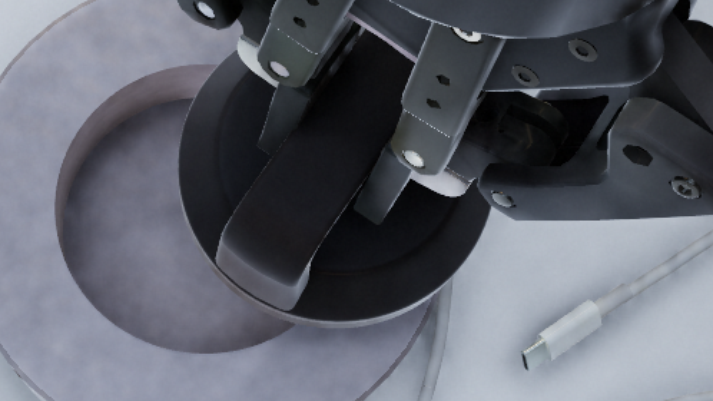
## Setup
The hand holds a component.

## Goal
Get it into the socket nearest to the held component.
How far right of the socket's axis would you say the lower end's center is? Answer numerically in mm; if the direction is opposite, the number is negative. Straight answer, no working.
31

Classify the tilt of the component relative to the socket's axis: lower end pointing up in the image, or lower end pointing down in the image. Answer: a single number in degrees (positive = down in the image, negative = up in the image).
-1
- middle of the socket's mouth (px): (206, 205)
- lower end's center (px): (334, 176)
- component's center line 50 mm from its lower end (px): (353, 125)
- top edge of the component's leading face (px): (333, 27)
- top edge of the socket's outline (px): (208, 61)
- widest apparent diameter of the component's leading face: 310 px
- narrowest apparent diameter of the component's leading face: 296 px
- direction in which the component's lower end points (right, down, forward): [-0.06, 0.22, 0.97]
